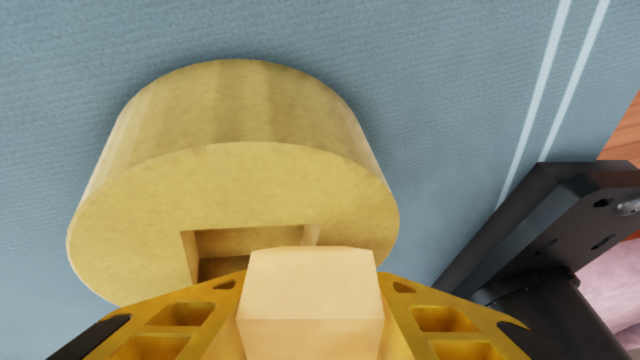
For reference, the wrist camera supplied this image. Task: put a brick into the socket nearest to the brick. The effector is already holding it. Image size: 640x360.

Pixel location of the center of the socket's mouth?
(253, 263)

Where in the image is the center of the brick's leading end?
(313, 274)

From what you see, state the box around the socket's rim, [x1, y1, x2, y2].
[179, 223, 322, 296]

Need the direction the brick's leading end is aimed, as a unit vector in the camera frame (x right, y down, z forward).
[0.00, -0.58, 0.82]

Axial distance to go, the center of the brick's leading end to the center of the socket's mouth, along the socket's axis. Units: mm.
5.8 mm

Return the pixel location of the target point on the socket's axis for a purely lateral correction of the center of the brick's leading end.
(254, 280)

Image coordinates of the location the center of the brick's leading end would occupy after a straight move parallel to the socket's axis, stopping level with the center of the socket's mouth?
(310, 258)

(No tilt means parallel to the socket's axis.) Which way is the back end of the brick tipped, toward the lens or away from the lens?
Toward the lens

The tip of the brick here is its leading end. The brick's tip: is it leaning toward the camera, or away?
away

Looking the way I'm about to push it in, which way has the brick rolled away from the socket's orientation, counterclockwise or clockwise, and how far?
Counterclockwise, 9°.

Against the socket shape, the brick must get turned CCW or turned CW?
CW

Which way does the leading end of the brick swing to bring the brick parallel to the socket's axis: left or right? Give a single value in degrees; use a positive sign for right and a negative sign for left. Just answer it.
-11

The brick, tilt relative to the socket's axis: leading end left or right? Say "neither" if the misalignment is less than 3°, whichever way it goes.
right

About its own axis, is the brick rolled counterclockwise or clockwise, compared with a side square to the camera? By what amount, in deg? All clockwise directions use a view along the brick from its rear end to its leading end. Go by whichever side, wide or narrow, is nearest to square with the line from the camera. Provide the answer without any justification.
counterclockwise, 2°

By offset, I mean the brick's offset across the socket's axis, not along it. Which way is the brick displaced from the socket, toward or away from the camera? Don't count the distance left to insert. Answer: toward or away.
away

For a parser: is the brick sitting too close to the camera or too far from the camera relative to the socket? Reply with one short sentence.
It is too far from the camera.

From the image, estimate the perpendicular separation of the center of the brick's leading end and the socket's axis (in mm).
17.9 mm
